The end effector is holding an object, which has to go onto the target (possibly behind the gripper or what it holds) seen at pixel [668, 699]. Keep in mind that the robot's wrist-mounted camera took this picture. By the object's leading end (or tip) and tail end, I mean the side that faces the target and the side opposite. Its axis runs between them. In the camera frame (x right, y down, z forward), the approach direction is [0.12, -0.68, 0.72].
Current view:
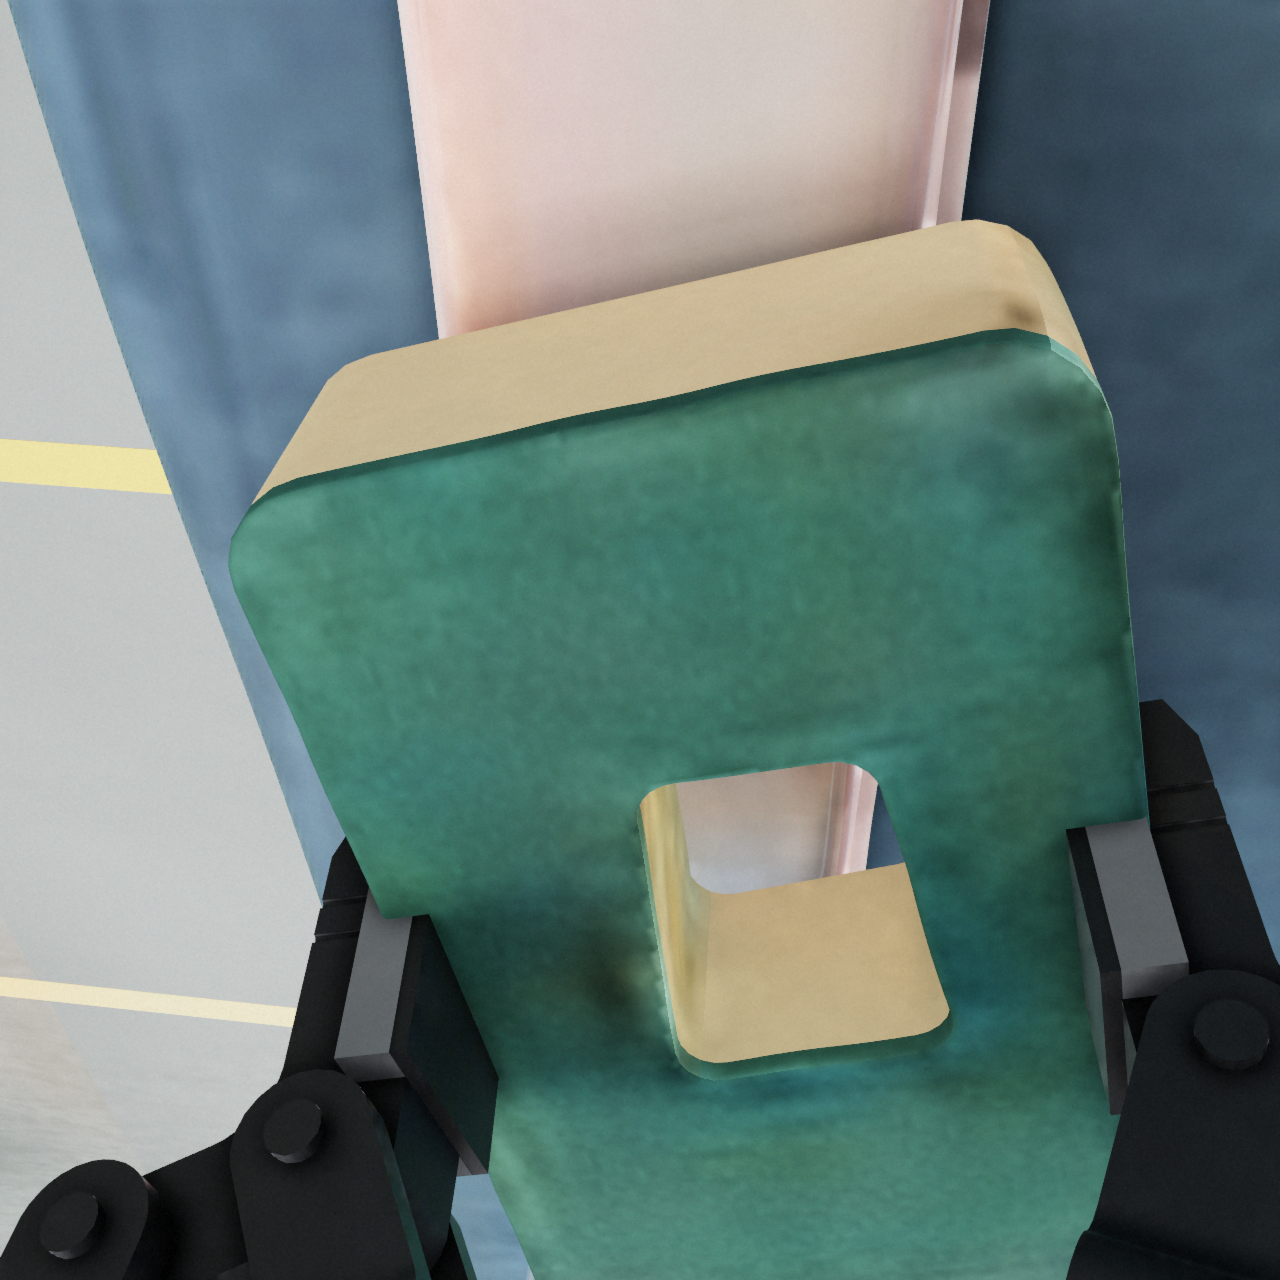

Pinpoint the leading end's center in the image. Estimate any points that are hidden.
(763, 760)
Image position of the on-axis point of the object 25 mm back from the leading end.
(762, 923)
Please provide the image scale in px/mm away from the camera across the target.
6.0
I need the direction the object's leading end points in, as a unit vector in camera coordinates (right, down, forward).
[0.07, -0.55, 0.84]
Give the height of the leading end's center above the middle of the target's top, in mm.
12.8 mm
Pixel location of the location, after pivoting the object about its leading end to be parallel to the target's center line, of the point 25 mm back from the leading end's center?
(747, 953)
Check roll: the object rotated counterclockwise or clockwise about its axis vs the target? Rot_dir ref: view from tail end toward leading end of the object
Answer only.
Counterclockwise
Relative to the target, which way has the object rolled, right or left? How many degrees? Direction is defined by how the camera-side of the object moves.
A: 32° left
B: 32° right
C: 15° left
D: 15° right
C
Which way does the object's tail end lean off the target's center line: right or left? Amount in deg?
Right, 2°
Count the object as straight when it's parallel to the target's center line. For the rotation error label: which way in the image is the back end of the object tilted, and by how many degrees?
Right, 2°
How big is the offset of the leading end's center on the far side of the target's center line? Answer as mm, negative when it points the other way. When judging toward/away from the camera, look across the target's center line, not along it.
-5.5
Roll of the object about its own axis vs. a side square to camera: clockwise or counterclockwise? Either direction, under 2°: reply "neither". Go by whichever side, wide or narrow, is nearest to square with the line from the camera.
Counterclockwise
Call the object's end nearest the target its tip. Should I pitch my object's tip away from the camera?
No.
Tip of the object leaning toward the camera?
No
